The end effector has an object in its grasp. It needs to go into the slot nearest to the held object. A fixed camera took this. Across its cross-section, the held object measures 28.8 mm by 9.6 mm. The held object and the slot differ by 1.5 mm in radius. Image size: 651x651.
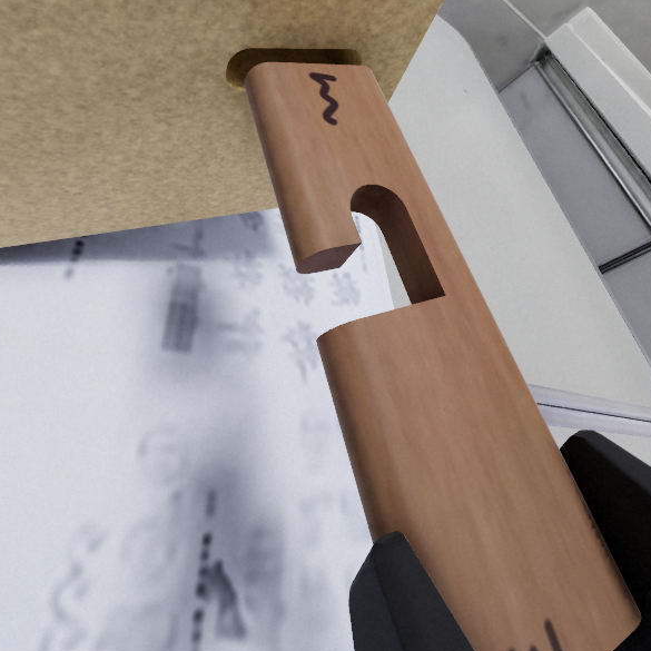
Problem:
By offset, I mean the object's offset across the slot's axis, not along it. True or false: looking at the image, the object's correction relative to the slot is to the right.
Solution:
False
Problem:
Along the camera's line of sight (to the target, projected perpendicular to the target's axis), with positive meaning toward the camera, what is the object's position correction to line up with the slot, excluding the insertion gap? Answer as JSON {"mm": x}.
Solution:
{"mm": -2.8}
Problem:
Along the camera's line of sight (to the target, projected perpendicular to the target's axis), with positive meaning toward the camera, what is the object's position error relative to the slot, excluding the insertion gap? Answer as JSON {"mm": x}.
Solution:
{"mm": 2.8}
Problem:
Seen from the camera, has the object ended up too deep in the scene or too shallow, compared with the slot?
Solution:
Too shallow
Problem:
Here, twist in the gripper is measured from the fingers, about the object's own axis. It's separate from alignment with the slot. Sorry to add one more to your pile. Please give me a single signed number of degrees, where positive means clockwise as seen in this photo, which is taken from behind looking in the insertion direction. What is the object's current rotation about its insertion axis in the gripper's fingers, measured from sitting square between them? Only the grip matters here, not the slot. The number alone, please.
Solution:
1.5
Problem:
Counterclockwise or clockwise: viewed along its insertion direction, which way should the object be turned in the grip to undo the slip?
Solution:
It should be turned counterclockwise in the grip.
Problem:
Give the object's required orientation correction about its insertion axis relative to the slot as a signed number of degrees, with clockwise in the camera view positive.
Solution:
-3.2°
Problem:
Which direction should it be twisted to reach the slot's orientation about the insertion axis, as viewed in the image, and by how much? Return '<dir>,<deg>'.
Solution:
counterclockwise,3.2
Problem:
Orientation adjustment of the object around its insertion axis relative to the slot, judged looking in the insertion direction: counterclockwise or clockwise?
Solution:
counterclockwise
